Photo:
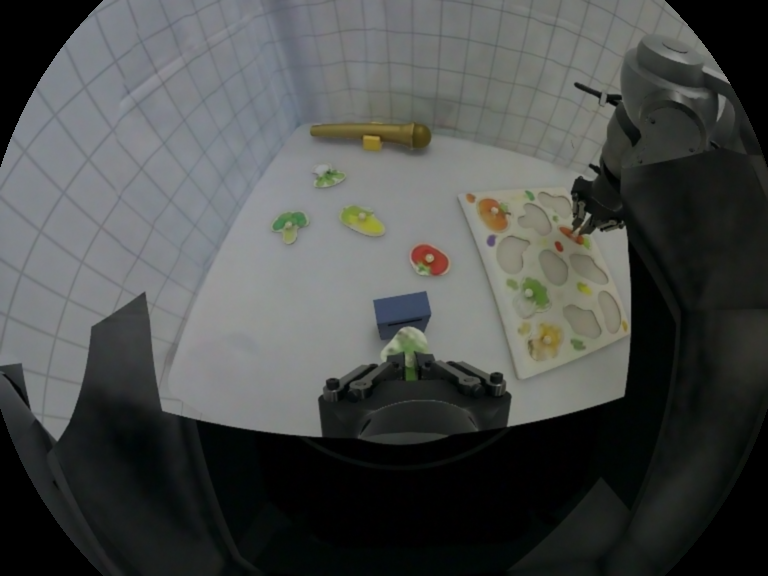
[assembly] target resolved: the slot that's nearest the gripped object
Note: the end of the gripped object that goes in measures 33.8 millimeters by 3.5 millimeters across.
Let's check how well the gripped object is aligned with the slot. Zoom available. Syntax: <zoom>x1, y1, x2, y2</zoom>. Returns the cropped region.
<zoom>360, 300, 460, 400</zoom>
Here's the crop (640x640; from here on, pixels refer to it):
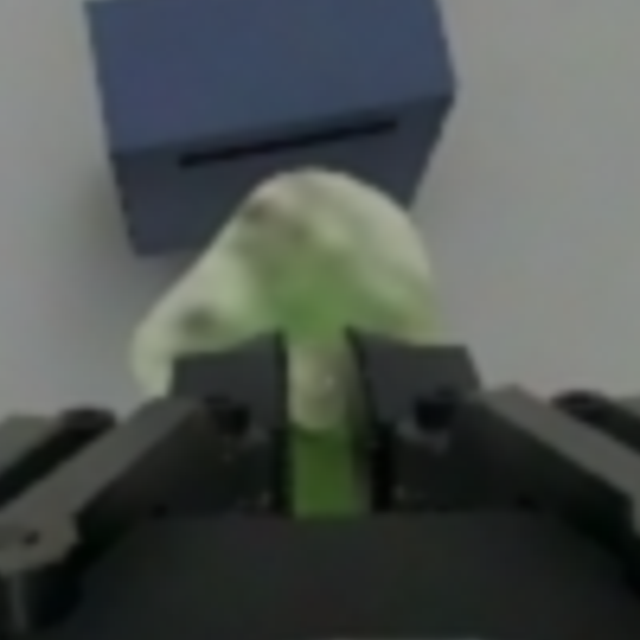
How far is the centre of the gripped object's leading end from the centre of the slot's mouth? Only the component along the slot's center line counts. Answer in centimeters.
1.06 cm
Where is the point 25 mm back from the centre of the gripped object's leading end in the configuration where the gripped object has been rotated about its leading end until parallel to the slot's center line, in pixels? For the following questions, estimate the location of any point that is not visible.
[328, 339]
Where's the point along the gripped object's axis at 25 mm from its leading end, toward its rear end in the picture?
[312, 320]
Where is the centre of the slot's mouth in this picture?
[286, 144]
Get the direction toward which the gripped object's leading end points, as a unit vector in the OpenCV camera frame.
[-0.04, -0.72, 0.70]
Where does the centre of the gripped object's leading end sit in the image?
[297, 177]
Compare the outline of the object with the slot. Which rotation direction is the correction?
Clockwise
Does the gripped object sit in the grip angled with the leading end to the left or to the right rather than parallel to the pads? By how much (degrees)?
3 degrees left
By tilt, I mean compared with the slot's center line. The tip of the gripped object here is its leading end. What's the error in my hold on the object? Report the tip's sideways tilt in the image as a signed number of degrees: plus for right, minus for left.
4°
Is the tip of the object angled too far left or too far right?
Too far right
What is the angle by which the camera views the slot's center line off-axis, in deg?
75
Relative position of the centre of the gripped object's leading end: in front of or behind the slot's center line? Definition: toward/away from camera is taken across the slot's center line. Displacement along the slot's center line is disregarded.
In front
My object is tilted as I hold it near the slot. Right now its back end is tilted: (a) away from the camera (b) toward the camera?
b
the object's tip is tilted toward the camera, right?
no
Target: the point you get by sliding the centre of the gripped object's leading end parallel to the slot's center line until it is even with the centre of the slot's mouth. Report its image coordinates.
[284, 111]
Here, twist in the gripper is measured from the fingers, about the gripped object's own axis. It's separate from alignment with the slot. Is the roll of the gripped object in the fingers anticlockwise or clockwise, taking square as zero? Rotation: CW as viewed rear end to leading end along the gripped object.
Anticlockwise
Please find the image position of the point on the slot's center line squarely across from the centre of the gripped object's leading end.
[298, 206]
